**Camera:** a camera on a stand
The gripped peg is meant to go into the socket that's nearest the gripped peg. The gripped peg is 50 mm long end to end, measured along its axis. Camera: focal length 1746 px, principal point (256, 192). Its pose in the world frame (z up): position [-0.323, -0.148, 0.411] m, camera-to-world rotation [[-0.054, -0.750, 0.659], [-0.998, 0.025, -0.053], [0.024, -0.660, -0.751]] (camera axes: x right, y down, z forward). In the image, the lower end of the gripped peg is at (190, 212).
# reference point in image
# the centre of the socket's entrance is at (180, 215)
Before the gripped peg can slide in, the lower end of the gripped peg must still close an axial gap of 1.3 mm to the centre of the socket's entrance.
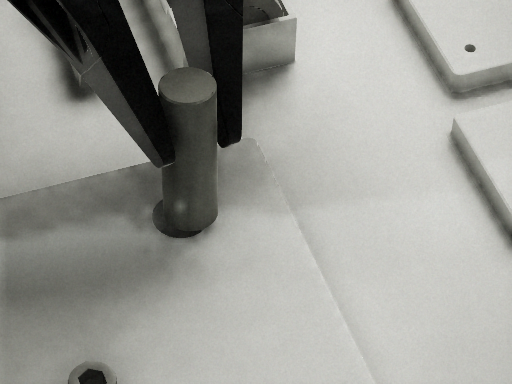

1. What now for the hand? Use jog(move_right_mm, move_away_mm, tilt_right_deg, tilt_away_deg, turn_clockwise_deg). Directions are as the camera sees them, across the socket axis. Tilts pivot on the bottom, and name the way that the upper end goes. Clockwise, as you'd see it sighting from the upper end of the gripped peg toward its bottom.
jog(-2.9, 0.1, 1, -5, 0)
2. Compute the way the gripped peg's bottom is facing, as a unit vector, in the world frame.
[-0.08, -0.01, -1.00]
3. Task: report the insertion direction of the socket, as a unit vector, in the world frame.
[0.00, 0.00, -1.00]
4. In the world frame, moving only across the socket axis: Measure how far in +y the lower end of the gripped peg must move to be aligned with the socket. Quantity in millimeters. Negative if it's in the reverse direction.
3
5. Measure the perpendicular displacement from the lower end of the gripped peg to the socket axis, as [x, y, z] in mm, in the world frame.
[0.2, 2.9, 0.0]
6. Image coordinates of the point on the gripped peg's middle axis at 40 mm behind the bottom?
(188, 110)
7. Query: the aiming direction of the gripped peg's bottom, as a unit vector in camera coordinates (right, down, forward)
[-0.01, 0.72, 0.69]
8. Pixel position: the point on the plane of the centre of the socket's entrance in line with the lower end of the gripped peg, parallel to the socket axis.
(190, 215)
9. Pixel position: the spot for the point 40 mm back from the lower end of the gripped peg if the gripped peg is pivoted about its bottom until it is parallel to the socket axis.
(190, 118)
